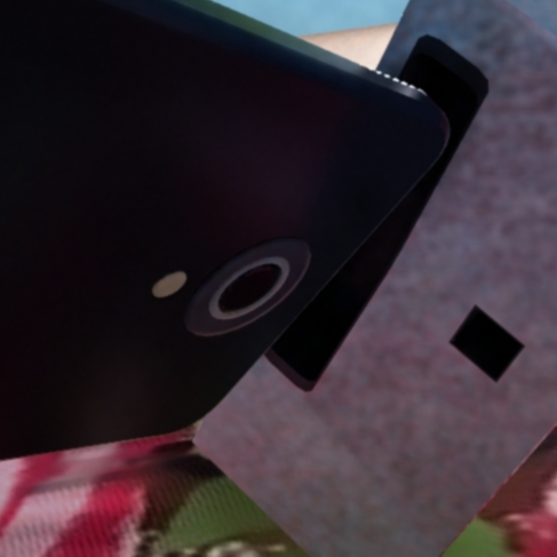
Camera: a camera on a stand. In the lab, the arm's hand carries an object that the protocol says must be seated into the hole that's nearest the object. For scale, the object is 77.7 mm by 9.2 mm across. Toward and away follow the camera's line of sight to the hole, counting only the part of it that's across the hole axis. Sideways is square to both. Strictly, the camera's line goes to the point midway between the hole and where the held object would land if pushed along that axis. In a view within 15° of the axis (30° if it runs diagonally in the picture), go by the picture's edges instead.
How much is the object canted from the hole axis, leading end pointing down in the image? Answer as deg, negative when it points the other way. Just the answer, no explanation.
+23
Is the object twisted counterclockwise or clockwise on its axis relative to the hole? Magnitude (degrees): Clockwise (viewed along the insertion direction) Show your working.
Across its leading end, its midline runs from (200, 400) to (439, 130)
Matched to the hole, that would run from (204, 407) to (433, 125)
So it's rolled about 3° clockwise
=> 3° clockwise
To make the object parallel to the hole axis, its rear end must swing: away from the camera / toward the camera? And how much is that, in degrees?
19° away
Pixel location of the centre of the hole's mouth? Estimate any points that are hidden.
(360, 238)
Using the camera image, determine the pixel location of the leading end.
(314, 271)
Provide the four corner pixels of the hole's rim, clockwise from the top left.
(418, 46), (487, 98), (315, 389), (264, 343)
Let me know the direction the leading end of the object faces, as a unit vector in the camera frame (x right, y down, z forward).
[0.49, 0.19, 0.85]
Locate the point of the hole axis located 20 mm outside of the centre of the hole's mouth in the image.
(296, 287)
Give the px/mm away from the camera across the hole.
3.8
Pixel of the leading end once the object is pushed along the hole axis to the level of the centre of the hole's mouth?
(360, 236)
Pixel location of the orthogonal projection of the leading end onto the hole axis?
(314, 273)
